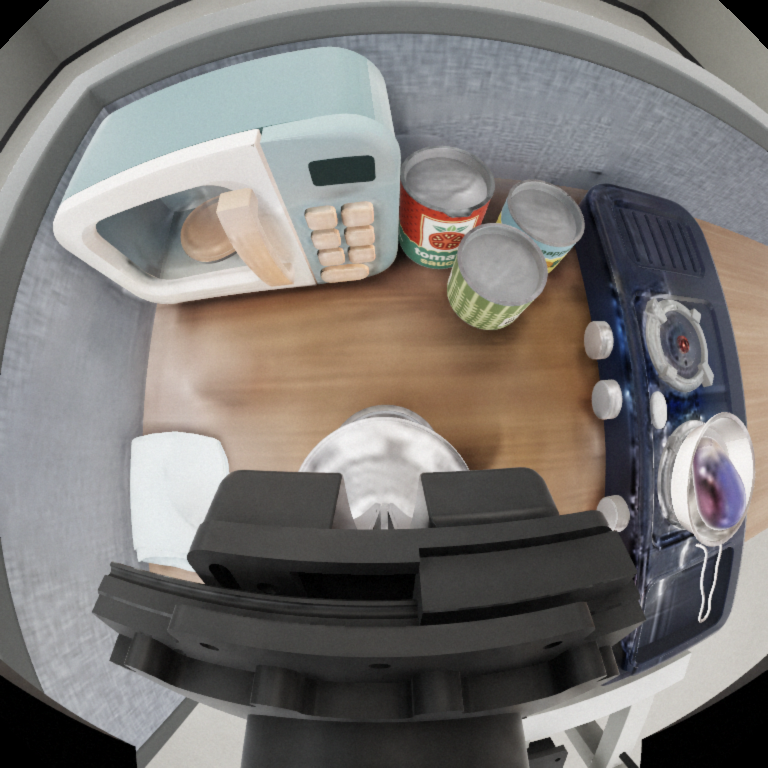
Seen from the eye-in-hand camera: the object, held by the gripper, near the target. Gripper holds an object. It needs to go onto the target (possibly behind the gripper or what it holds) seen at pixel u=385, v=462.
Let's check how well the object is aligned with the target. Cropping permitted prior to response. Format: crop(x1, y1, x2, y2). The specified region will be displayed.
crop(230, 380, 560, 710)
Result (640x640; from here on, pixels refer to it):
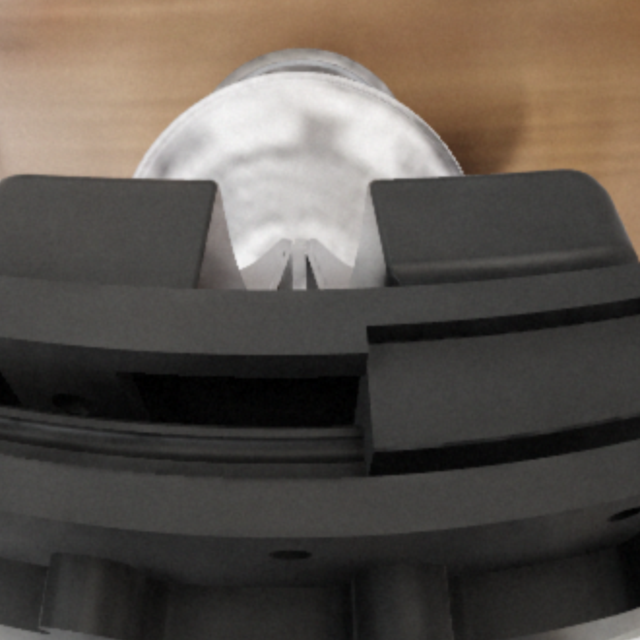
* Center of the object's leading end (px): [301, 254]
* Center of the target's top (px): [301, 160]
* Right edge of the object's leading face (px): [481, 247]
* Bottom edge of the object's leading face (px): [301, 411]
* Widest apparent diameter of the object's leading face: 357 px
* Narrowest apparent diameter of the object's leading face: 336 px
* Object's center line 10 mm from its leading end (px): [301, 265]
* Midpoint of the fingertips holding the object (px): [297, 251]
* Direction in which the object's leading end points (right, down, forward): [-0.01, 0.07, 1.00]
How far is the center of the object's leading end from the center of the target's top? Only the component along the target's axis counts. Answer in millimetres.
Hard to tell from nearly end-on: about 10 to 31 mm. A side view would help.
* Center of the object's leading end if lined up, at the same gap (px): [300, 164]
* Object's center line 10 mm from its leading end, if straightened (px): [300, 261]
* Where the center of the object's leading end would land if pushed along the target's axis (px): [302, 242]
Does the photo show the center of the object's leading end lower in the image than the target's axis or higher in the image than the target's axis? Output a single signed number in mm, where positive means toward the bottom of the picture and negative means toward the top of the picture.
24
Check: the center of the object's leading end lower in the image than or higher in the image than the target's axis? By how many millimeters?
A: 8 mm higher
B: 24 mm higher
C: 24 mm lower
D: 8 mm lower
C
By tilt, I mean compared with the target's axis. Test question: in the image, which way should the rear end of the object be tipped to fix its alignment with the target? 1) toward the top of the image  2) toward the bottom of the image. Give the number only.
1
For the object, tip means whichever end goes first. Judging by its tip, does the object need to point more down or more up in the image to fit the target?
down
